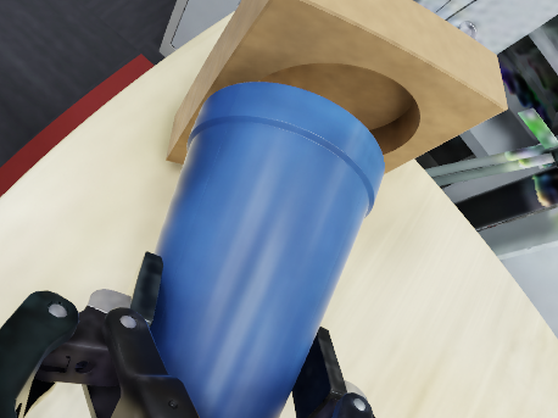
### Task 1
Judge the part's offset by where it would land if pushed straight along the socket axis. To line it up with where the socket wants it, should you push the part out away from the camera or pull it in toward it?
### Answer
Push out
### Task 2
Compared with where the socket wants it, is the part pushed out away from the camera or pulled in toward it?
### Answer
Pulled in
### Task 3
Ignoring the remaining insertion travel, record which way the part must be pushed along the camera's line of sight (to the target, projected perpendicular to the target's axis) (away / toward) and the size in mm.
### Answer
Away, 8 mm
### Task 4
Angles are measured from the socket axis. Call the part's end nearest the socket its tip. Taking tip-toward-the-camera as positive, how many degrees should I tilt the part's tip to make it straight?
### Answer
6 degrees
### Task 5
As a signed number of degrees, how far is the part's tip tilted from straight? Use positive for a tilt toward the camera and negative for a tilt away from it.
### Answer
-6°
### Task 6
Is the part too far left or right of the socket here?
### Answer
left
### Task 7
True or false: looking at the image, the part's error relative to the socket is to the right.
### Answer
False
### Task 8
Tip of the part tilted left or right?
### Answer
Right
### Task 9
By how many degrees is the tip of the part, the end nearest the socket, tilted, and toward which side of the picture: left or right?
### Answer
13° to the right
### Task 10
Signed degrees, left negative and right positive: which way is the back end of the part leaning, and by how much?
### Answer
-13°
